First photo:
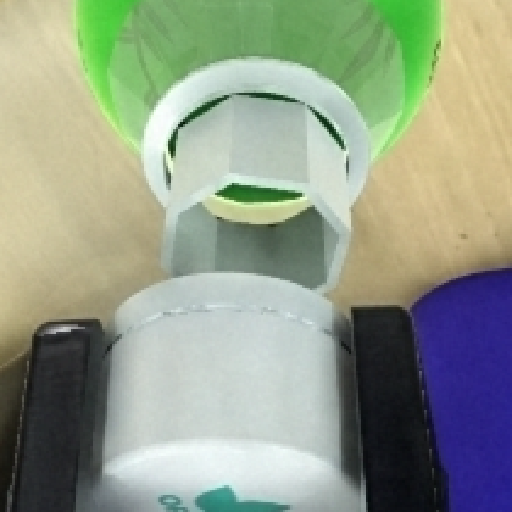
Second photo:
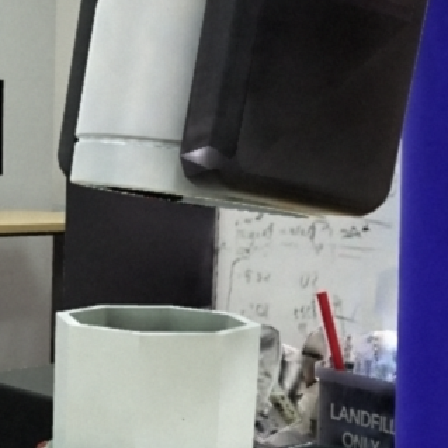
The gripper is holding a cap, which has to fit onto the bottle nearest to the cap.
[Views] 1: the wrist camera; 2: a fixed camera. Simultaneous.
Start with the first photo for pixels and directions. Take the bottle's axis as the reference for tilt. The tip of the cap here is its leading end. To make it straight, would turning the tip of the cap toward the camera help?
No
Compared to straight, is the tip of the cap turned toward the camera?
Yes
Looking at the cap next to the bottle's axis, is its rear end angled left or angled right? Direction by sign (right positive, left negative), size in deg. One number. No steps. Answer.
1
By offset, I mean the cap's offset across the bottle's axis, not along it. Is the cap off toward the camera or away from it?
away
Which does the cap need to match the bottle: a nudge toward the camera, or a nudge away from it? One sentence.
It needs a nudge toward the camera.
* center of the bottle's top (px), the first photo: [253, 249]
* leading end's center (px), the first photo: [230, 350]
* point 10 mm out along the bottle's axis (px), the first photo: [252, 307]
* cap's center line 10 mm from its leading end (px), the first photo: [229, 424]
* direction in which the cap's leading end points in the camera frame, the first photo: [-0.01, -0.73, 0.68]
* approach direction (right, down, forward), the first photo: [0.00, -0.64, 0.77]
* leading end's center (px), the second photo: [196, 202]
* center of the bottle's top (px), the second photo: [156, 318]
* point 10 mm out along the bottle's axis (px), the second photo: [160, 234]
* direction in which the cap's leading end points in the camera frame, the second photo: [-0.15, 0.97, 0.17]
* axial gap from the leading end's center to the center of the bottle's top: 13.9 mm
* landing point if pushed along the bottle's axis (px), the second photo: [190, 321]
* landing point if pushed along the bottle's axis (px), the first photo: [234, 268]
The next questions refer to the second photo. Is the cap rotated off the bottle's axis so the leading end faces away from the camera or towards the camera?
towards
